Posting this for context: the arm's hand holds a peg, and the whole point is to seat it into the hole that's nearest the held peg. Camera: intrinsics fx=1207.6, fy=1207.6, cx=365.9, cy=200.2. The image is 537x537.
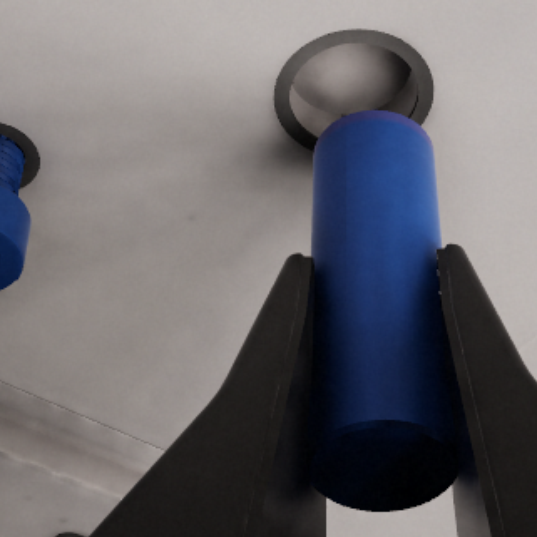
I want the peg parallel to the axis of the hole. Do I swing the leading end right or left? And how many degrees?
left, 4°
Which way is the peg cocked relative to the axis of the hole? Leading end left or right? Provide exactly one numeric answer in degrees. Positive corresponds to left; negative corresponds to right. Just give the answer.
-4
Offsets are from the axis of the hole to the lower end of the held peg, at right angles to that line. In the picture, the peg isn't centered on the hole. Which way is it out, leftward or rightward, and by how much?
Rightward, 1.5 mm
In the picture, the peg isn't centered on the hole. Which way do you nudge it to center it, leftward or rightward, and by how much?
Leftward, 1.5 mm
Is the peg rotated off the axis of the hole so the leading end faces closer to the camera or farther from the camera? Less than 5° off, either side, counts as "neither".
neither
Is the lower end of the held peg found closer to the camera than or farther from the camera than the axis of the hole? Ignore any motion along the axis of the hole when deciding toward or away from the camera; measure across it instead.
farther
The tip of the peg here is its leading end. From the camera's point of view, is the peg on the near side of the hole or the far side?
The far side.
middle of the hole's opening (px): (354, 96)
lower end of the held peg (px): (373, 154)
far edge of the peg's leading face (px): (379, 198)
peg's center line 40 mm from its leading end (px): (380, 398)
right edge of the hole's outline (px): (418, 87)
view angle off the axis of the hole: 37°
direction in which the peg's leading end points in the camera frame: [-0.01, -0.68, 0.73]
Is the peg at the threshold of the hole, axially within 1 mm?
no
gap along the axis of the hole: 6.2 mm
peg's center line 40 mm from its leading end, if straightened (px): (407, 392)
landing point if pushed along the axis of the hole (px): (369, 125)
